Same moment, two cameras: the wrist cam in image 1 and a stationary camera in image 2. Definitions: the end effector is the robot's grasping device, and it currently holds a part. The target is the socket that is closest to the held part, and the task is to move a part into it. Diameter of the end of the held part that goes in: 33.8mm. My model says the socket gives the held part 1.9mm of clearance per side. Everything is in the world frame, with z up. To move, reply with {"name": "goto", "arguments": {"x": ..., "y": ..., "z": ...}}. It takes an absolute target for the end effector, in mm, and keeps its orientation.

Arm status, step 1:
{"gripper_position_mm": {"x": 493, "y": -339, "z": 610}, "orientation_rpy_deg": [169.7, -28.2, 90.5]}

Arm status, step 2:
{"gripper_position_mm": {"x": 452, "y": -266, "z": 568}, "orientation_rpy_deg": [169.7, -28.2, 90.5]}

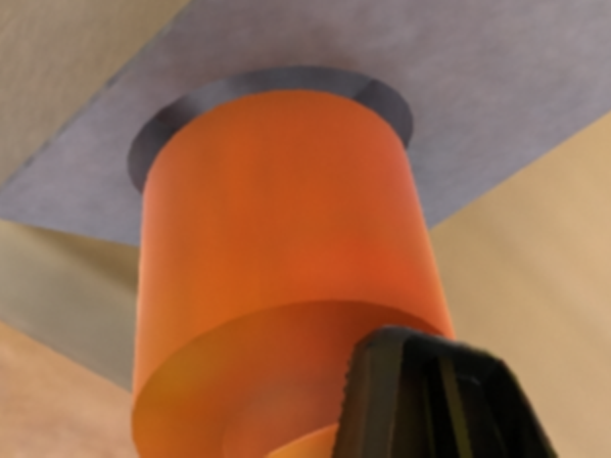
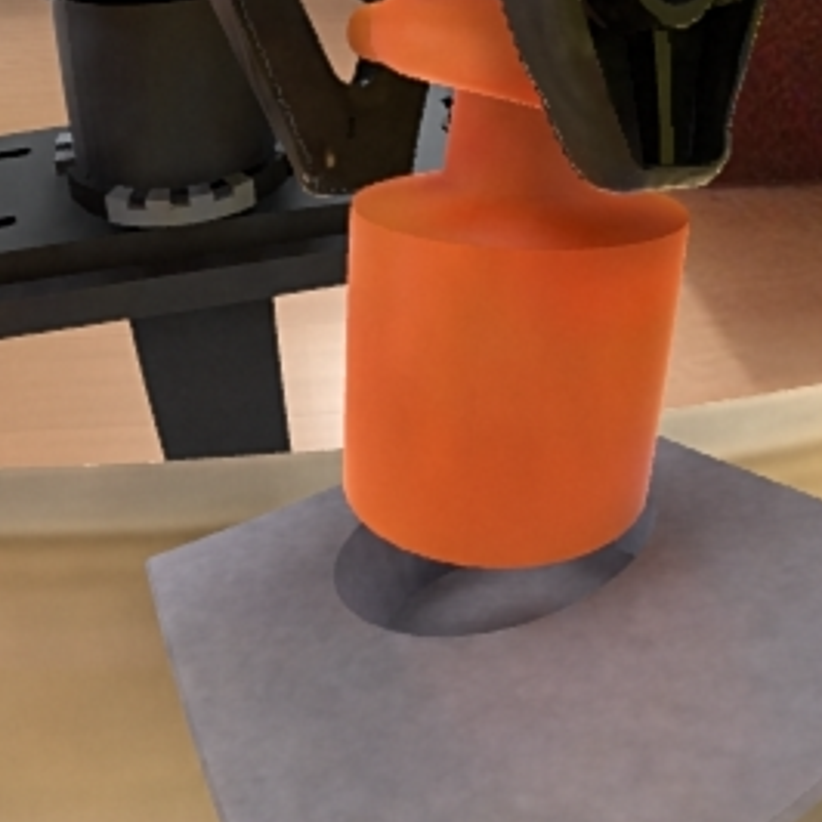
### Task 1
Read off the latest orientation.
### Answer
[169.7, -28.2, 90.5]
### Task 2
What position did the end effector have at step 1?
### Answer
{"x": 493, "y": -339, "z": 610}
